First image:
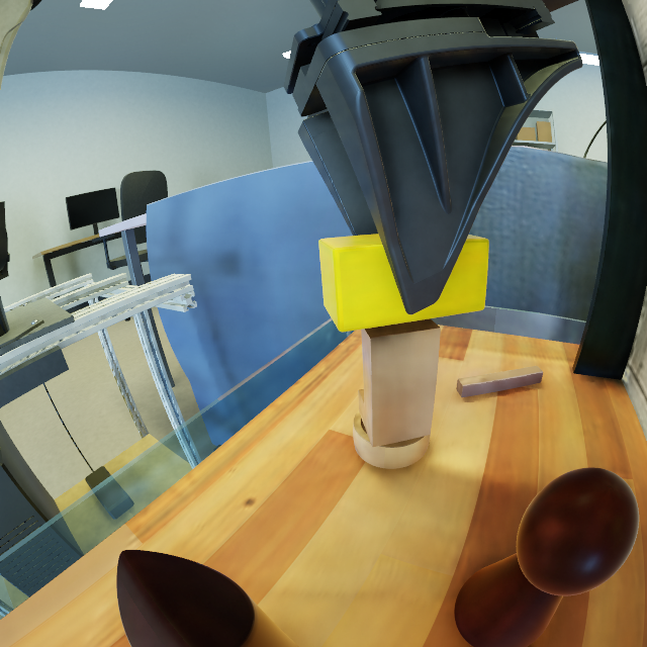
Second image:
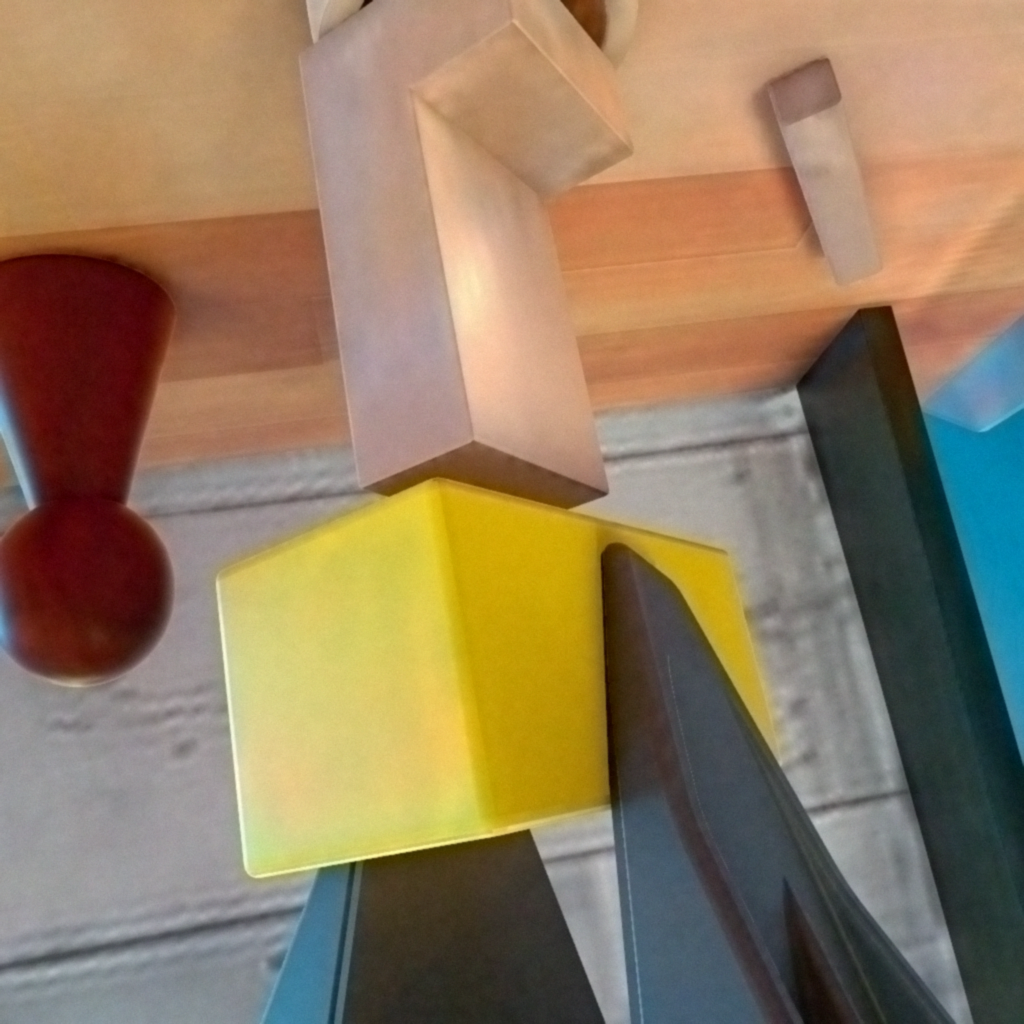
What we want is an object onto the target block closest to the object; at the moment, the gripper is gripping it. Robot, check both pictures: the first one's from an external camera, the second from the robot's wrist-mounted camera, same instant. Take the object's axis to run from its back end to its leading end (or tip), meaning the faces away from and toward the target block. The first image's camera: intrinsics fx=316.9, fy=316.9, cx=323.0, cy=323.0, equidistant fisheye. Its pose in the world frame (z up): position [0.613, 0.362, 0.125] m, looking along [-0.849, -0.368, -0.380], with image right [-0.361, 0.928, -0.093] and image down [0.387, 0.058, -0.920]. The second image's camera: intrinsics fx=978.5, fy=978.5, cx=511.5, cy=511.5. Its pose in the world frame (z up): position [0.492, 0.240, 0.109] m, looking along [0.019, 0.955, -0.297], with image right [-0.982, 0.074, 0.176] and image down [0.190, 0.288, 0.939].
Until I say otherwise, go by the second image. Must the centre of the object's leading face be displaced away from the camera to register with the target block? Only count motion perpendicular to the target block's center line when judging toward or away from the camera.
No
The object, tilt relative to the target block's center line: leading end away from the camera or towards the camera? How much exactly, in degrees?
Towards, 1°
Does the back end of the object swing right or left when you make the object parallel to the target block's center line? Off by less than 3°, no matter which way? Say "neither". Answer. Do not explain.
neither
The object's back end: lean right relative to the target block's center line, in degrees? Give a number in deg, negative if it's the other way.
0
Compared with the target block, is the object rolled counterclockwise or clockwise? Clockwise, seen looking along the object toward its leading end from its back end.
Counterclockwise
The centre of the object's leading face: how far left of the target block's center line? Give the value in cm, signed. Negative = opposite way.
0.01
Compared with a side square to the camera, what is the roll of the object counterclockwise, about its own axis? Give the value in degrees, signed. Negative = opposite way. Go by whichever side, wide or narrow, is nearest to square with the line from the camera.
33
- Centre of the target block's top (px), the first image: [400, 324]
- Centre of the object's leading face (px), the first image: [404, 308]
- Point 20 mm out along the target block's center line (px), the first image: [399, 276]
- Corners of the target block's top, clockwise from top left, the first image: [360, 322], [425, 313], [441, 326], [370, 338]
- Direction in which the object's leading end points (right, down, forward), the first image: [0.08, 0.92, 0.38]
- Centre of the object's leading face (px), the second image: [508, 557]
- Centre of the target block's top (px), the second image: [497, 492]
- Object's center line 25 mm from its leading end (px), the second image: [551, 784]
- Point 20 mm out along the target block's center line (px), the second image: [529, 667]
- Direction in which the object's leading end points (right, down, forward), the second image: [-0.18, -0.94, 0.29]
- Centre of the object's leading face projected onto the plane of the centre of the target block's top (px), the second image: [497, 497]
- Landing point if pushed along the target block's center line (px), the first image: [404, 325]
